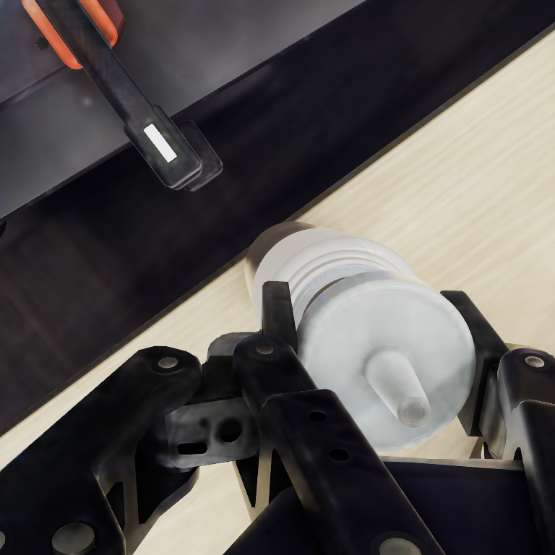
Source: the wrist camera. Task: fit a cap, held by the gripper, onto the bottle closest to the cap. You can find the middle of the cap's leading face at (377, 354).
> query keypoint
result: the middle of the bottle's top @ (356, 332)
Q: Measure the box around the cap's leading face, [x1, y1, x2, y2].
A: [292, 270, 462, 433]
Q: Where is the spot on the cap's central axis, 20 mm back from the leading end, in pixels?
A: (397, 384)
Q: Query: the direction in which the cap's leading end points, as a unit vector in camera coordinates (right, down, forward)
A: [-0.05, -0.19, 0.98]
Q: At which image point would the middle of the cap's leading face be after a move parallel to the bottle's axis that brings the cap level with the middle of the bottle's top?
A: (360, 337)
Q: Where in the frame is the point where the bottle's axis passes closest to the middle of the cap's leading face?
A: (372, 349)
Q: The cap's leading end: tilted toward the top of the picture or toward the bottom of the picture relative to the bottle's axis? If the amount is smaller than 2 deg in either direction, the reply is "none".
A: up
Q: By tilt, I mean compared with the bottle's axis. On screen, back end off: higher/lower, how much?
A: Lower, 4°
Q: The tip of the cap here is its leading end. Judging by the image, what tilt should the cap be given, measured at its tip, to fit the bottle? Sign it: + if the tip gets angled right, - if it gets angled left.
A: -2°
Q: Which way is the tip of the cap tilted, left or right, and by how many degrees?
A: Right, 2 degrees
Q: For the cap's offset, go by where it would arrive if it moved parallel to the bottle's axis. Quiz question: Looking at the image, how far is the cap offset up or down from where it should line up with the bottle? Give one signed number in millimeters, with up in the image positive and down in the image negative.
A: -1 mm
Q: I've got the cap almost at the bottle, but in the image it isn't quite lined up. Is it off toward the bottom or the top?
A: bottom
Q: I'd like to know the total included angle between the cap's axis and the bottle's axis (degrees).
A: 5
